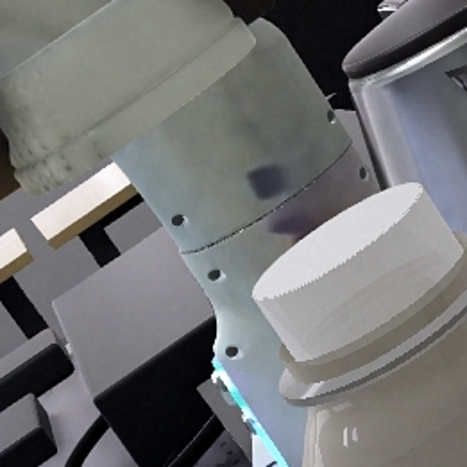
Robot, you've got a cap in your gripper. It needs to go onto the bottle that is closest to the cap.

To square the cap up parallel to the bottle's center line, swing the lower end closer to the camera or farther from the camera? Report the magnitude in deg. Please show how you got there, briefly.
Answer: If it were straight, the cap would be seen about 86° from end-on
It's seen about 85° from end-on
Its tail end leans 86 - 85 = 1° closer to the camera, so its lower end points farther from the camera
So: 1° closer
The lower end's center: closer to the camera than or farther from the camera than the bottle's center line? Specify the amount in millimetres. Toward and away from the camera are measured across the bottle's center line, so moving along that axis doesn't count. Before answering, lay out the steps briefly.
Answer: Lower end at (143, 119), bottle at (335, 238)
Gap along the axis ≈ 22.8 mm
Pushed straight on, it lands at (266, 298)
Its miss has a component of 11.2 px closer to the camera
Scale that way ≈ 1.93 px/mm
Offset = 11.2 / 1.93 = 5.8 mm
So: 5.8 mm closer
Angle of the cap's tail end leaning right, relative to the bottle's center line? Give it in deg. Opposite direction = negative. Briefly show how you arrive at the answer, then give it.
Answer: Lower end at (143, 119)
10 mm back along its center line: (86, 37)
If it were straight, that would be at (87, 36)
The difference has a component of 1.4 px left
At about 9.88 px/mm, that's 1.4 / 9.88 = 0.1 mm
Its tail end leans asin(0.1 / 10) = 1° that way, so its lower end points right
So: -1
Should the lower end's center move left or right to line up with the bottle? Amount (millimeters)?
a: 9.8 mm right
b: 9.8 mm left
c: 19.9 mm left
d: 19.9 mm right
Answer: a
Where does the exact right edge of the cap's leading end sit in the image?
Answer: (256, 41)
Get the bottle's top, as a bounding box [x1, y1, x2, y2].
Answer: [252, 181, 421, 298]
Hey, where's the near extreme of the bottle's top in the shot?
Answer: (350, 255)
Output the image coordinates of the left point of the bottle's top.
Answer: (250, 295)
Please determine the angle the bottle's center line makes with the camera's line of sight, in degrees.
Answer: 78
